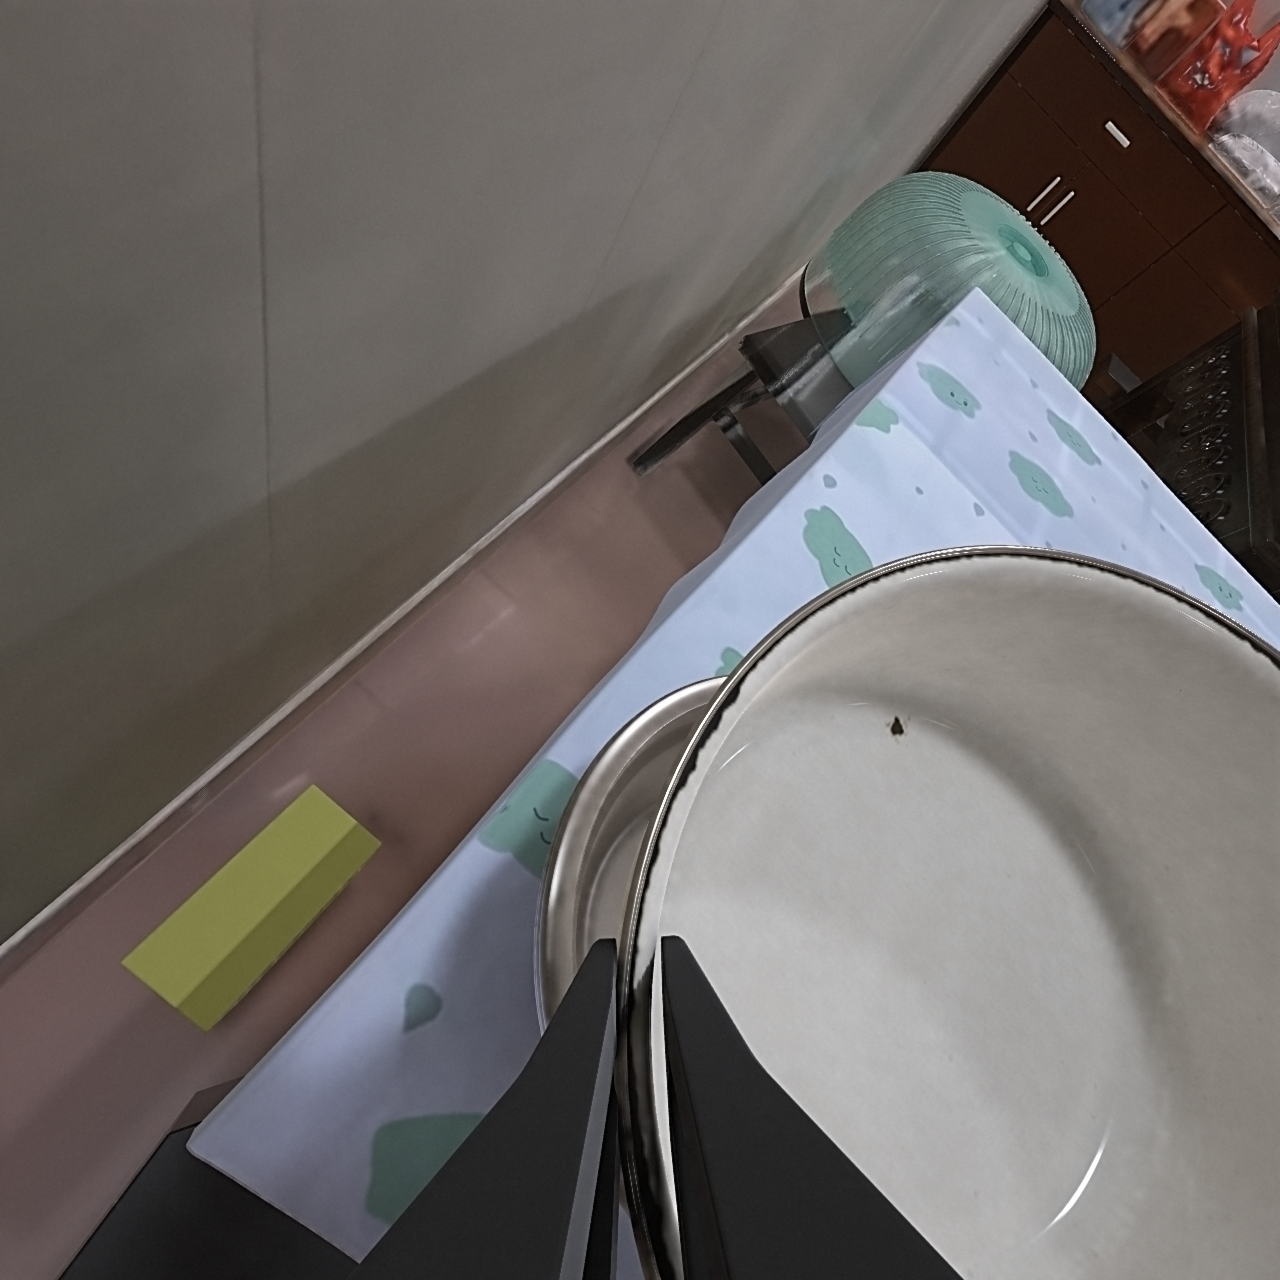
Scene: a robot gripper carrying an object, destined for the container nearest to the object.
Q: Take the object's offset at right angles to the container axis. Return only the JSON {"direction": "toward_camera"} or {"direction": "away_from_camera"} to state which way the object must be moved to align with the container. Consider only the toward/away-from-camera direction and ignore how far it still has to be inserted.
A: {"direction": "away_from_camera"}
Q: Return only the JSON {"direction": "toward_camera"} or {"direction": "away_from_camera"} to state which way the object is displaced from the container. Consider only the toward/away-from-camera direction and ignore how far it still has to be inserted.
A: {"direction": "toward_camera"}
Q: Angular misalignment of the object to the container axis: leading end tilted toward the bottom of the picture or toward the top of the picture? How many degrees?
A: Up, 6 degrees
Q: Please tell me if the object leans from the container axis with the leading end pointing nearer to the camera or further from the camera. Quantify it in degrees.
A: Further, 15 degrees
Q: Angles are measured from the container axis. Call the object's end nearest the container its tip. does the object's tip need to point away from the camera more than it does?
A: no
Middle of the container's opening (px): [808, 932]
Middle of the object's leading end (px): [893, 961]
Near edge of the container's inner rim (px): [568, 933]
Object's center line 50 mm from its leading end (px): [1040, 994]
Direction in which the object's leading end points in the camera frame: [-0.18, 0.33, 0.93]
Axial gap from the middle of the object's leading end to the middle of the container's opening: 48.9 mm
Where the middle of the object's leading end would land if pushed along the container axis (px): [776, 959]
